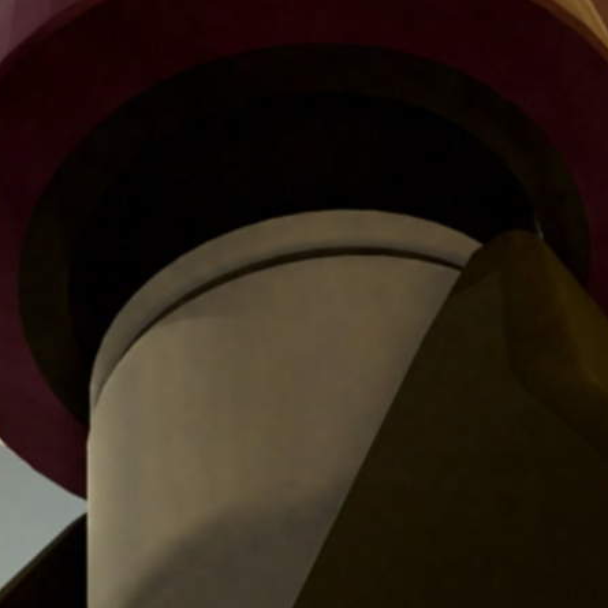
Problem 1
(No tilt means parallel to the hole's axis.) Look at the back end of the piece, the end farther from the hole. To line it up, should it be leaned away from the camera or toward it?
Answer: Toward it

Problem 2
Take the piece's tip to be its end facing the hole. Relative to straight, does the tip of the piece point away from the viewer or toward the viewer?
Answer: toward

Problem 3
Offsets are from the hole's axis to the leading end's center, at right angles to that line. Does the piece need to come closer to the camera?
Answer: Yes.

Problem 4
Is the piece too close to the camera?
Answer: No.

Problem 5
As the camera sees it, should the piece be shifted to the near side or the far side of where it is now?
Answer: the near side
